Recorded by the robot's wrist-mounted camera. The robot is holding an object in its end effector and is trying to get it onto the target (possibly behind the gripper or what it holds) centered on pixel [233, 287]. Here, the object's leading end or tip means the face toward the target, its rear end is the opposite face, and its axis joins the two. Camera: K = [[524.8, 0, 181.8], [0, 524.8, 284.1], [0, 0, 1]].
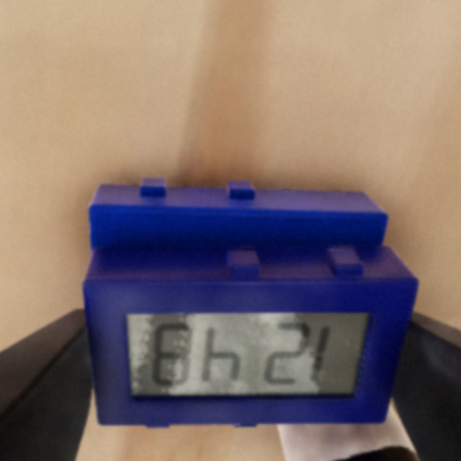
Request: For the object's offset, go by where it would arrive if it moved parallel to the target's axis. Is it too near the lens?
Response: No
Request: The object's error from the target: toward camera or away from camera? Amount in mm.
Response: Away from camera, 6.7 mm.
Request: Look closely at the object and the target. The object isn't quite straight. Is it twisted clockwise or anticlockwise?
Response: anticlockwise
